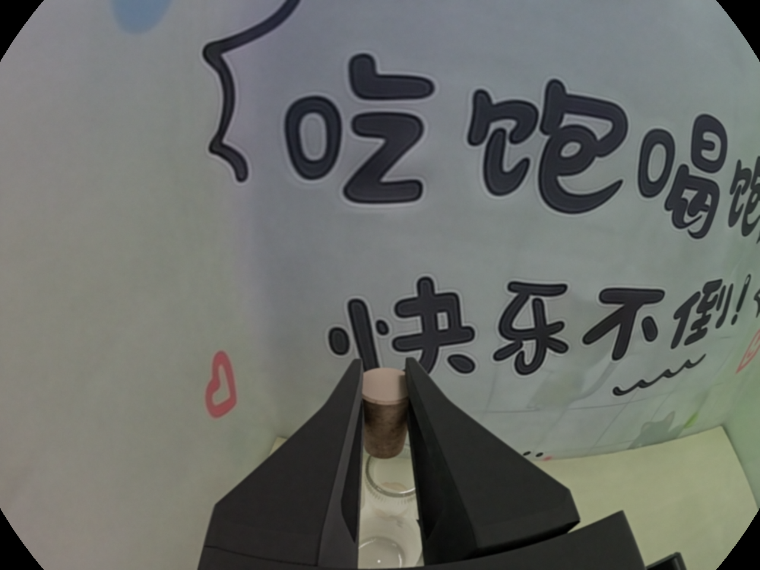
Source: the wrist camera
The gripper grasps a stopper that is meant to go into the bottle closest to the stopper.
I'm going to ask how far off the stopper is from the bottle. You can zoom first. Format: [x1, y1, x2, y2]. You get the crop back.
[300, 380, 470, 550]
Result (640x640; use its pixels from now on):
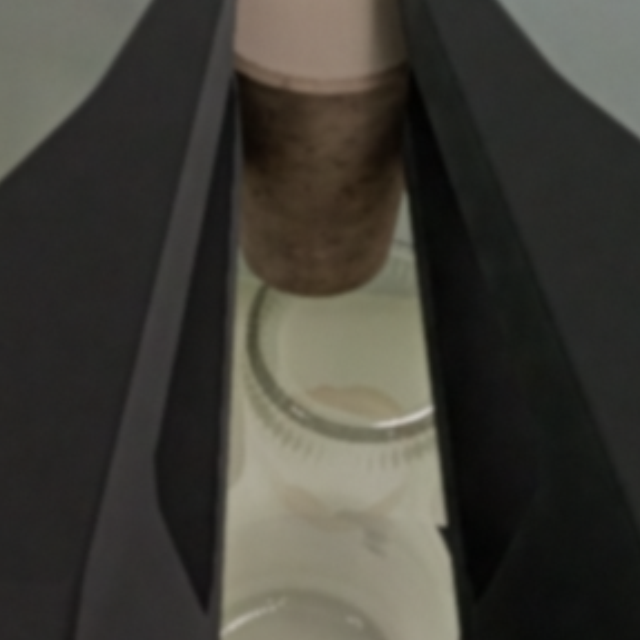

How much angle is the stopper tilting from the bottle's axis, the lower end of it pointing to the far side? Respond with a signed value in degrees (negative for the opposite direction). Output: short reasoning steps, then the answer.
If it were straight, the stopper would be seen about 29° from end-on
It's seen about 43° from end-on
Its rear end leans 43 - 29 = 14° to the far side, so its lower end points to the near side
Final answer: -14

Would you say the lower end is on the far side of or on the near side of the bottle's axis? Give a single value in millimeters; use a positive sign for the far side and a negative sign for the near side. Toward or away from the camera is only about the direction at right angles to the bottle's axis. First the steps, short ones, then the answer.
Lower end at (314, 248), bottle at (368, 329)
Gap along the axis ≈ 6.6 mm
Pushed straight in, it lands at (312, 274)
Its miss has a component of 49.1 px to the far side
Scale that way ≈ 7.46 px/mm
Offset = 49.1 / 7.46 = 6.6 mm
Final answer: 6.6

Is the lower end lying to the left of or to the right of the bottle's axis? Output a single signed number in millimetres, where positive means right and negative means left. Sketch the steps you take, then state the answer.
Lower end at (314, 248), bottle at (368, 329)
Gap along the axis ≈ 6.6 mm
Pushed straight in, it lands at (312, 274)
Its miss has a component of 62.2 px left
Scale that way ≈ 8.76 px/mm
Offset = 62.2 / 8.76 = 7.1 mm
Final answer: -7.1

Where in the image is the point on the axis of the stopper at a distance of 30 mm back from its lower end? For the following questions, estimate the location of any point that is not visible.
(322, 40)

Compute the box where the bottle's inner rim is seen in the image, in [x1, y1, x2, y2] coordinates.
[270, 248, 465, 416]

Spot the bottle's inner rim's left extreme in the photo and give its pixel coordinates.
(271, 318)

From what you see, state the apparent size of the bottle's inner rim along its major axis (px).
195 px

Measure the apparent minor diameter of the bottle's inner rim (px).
164 px

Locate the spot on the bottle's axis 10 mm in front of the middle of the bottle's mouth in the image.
(375, 291)

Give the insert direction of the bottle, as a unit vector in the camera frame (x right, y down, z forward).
[-0.03, 0.86, 0.51]

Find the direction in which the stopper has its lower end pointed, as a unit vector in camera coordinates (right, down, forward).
[-0.02, 0.96, 0.29]
